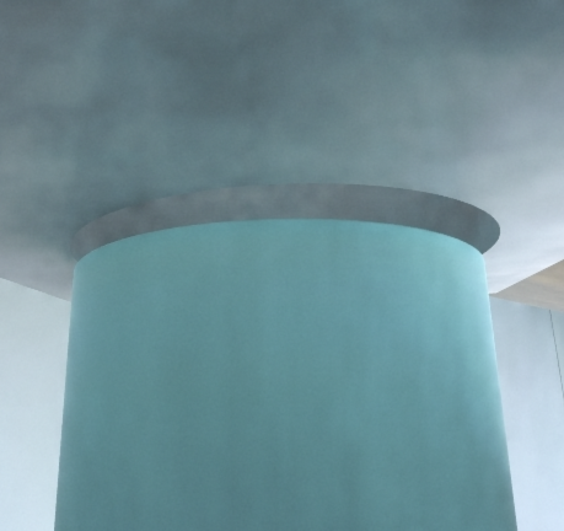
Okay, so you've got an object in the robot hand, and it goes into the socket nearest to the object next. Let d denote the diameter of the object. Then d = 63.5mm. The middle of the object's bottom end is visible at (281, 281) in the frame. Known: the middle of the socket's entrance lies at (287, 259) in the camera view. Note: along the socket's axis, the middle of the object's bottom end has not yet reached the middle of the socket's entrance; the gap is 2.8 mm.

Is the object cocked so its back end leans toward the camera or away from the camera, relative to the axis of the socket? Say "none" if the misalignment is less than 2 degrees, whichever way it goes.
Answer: none

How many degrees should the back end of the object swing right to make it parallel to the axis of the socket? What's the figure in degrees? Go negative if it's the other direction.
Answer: +1

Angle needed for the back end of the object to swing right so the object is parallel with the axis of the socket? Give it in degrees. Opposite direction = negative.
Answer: +1

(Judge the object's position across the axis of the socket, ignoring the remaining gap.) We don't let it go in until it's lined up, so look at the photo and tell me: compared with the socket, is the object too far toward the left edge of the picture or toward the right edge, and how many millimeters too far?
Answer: Toward the left edge, 1.0 mm

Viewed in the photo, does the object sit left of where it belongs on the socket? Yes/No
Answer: Yes

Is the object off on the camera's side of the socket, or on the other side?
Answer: the other side

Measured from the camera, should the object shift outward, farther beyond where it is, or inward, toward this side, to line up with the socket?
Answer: Inward
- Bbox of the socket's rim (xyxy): [70, 183, 500, 295]
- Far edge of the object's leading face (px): (283, 311)
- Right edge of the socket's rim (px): (485, 252)
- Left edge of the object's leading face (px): (88, 286)
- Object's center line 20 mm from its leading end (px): (284, 406)
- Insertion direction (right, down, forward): [-0.04, -0.97, 0.23]
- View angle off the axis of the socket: 76 degrees
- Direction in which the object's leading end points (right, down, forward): [-0.03, -0.97, 0.24]
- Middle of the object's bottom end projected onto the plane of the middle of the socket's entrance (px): (281, 265)
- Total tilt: 1 degree
